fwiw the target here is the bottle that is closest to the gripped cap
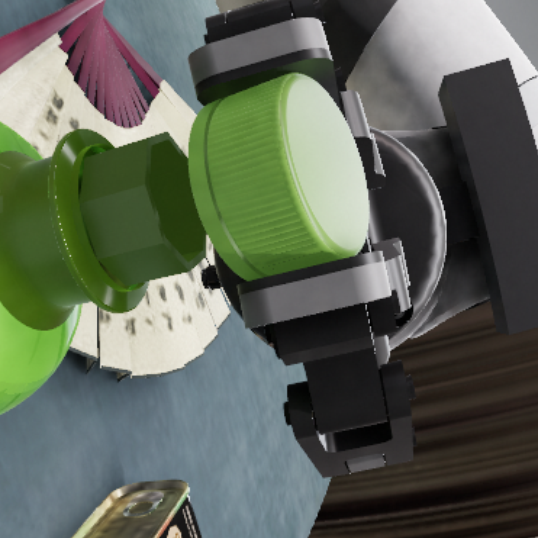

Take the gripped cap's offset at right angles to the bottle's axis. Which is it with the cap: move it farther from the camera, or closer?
Move it farther from the camera, 2.7 mm.
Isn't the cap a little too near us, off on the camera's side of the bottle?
Yes
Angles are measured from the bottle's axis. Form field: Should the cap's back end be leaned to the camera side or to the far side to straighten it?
The back end should be leaned 12° to the far side.
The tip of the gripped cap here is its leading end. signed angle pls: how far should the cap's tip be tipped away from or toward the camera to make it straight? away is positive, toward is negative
-12°
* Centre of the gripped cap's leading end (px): [243, 191]
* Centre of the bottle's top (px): [178, 199]
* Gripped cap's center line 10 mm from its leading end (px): [297, 173]
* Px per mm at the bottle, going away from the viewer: 2.2
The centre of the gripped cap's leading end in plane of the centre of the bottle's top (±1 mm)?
No
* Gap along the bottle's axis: 12.2 mm
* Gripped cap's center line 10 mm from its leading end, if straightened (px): [302, 174]
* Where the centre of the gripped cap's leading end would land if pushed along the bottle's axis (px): [175, 210]
